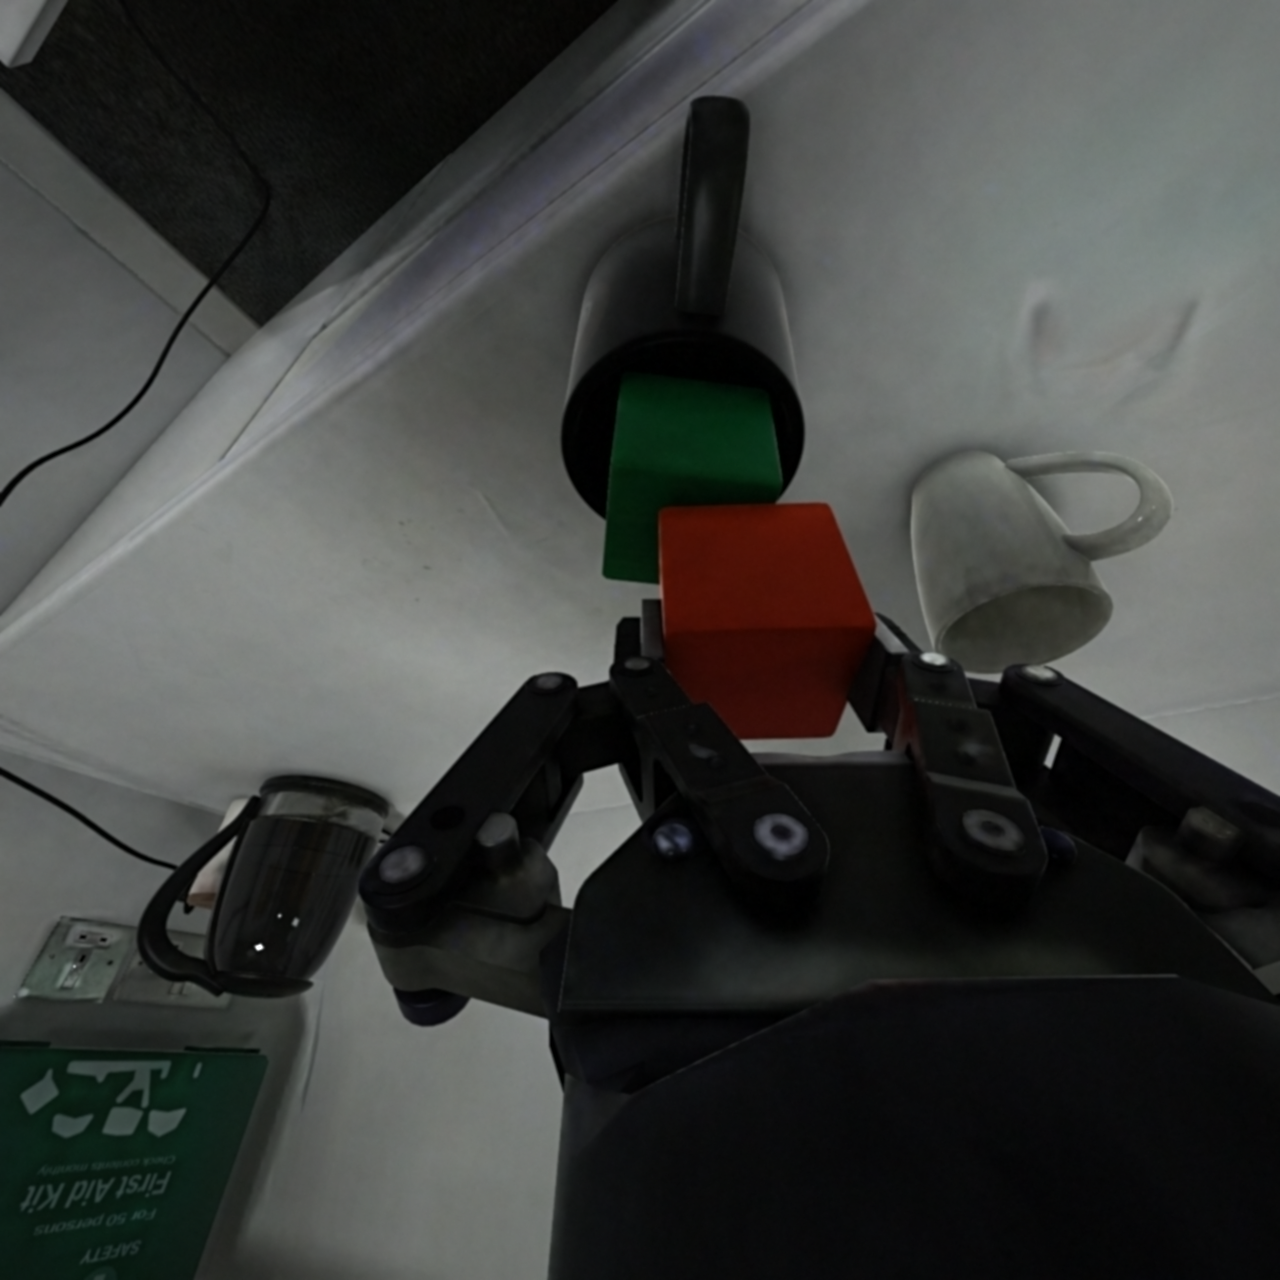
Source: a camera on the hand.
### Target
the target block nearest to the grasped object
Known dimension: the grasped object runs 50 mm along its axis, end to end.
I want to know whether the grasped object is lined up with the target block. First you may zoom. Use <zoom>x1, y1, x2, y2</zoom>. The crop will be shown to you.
<zoom>480, 390, 920, 830</zoom>
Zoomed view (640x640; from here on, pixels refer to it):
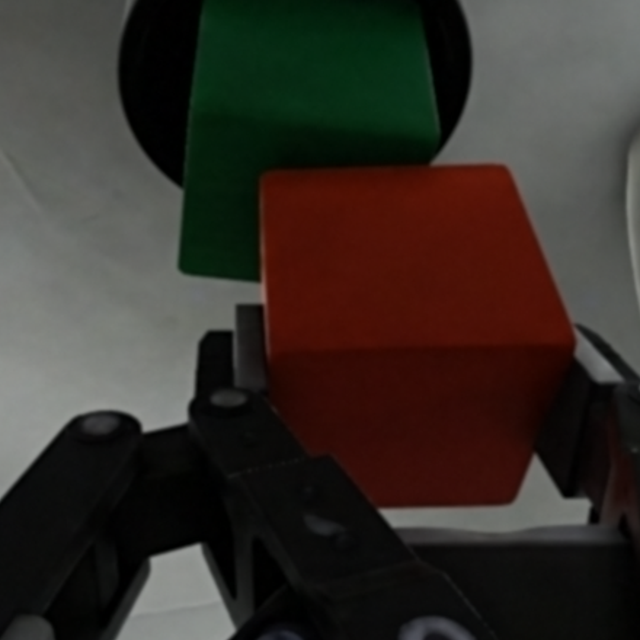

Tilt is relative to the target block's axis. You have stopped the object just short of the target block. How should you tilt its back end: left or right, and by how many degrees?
Left, 4°

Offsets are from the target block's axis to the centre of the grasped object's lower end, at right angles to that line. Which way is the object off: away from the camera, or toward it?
away

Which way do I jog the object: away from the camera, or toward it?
toward
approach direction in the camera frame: [0.05, -0.81, 0.58]
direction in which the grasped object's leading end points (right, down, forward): [0.00, -0.74, 0.67]
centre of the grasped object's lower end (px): (373, 257)
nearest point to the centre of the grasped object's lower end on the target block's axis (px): (295, 229)
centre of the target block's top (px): (295, 214)
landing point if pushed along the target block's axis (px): (372, 243)

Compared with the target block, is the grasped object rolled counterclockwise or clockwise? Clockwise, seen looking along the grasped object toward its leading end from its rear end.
counterclockwise

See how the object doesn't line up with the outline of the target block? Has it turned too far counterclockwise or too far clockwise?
counterclockwise

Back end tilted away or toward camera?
toward

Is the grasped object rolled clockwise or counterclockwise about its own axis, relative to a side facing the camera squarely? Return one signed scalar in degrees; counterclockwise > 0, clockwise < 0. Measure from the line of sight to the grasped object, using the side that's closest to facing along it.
-13
